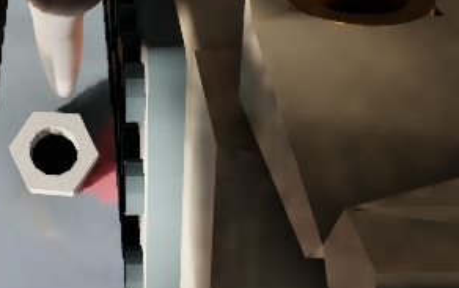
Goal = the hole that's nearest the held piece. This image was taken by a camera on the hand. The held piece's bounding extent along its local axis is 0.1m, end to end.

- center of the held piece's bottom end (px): x=63, y=86
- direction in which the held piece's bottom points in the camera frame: [0.02, 0.09, 1.00]
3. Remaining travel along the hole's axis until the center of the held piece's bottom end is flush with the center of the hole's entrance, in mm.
Hard to tell when looking along the axis: probably 12 to 33 mm. A side view would help.
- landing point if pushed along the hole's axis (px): x=63, y=99
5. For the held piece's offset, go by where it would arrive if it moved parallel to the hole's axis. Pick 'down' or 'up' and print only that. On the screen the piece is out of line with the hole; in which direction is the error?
up
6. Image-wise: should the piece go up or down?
Down
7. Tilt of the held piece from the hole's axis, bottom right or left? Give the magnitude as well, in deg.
0°
